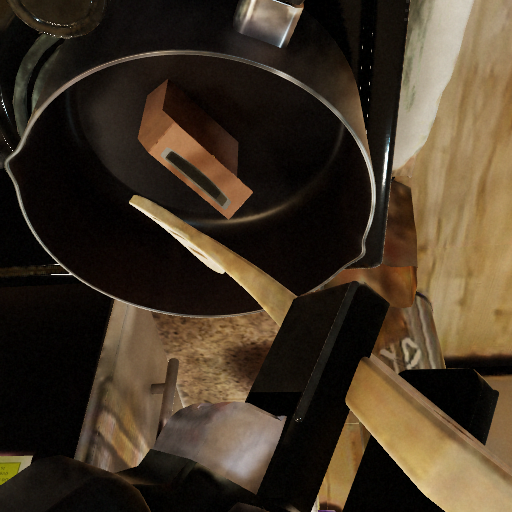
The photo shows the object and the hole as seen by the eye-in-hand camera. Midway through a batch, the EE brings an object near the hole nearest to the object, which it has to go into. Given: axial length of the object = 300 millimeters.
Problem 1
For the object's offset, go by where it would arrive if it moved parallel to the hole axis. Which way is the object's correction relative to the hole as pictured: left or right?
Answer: Right
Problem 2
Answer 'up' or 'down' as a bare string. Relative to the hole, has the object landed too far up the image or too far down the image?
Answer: down
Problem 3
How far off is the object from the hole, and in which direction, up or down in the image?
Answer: 25 mm down
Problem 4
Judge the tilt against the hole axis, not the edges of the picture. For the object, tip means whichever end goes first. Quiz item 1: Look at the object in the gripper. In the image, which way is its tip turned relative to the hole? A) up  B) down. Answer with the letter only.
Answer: B
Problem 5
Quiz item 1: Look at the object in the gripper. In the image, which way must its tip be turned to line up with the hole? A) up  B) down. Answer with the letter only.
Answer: A
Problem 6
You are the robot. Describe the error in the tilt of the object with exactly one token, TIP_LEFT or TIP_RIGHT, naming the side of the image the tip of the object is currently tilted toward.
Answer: TIP_RIGHT
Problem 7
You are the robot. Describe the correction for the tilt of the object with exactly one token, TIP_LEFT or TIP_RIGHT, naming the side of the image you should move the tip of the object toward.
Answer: TIP_LEFT
